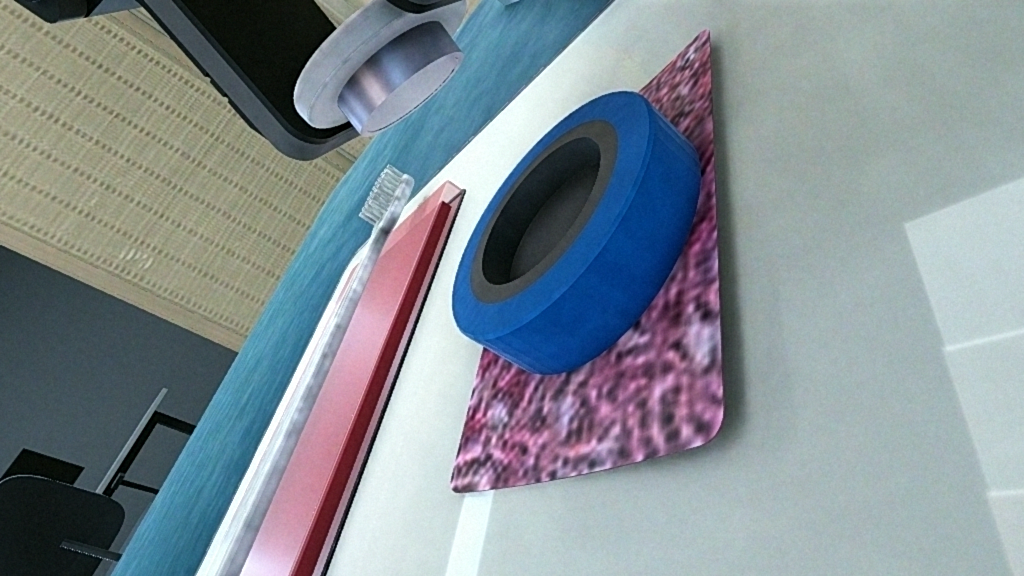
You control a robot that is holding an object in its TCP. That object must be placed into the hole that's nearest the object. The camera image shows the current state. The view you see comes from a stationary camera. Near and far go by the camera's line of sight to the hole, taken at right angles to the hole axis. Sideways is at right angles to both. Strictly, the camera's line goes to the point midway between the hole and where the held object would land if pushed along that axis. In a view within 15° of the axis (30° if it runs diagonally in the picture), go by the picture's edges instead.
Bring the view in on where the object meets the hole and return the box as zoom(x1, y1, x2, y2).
zoom(250, 0, 690, 440)
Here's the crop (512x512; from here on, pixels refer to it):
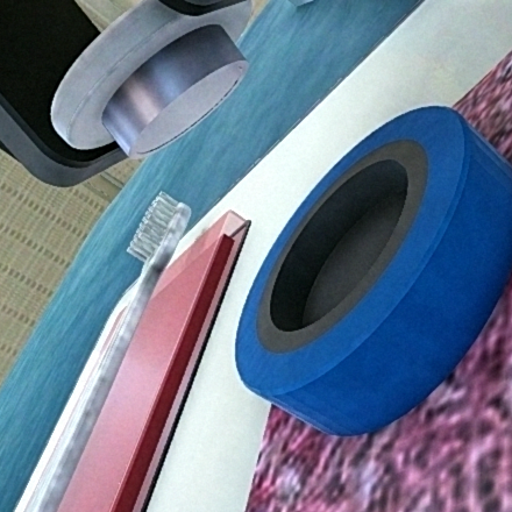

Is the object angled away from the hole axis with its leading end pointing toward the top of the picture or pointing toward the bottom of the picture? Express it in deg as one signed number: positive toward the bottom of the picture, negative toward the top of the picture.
16.0

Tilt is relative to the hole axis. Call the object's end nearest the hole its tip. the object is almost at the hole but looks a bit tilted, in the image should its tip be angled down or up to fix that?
its tip should be angled up.

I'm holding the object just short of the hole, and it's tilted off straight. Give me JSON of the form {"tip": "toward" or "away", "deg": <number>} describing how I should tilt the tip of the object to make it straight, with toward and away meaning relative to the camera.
{"tip": "away", "deg": 17.0}

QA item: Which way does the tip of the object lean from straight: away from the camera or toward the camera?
The tip leans 17.0° toward the camera.

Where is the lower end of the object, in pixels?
(189, 111)

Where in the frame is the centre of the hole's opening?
(332, 244)

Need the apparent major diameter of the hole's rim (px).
206 px

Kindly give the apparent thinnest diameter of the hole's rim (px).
78 px

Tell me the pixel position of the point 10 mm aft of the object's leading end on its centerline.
(137, 44)

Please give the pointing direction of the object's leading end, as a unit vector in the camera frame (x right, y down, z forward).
[0.60, 0.78, 0.18]

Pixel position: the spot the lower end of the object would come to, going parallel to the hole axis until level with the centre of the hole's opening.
(347, 234)

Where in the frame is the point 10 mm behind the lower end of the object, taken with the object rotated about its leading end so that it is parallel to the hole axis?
(119, 57)

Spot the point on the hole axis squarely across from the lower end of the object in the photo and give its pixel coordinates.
(177, 126)
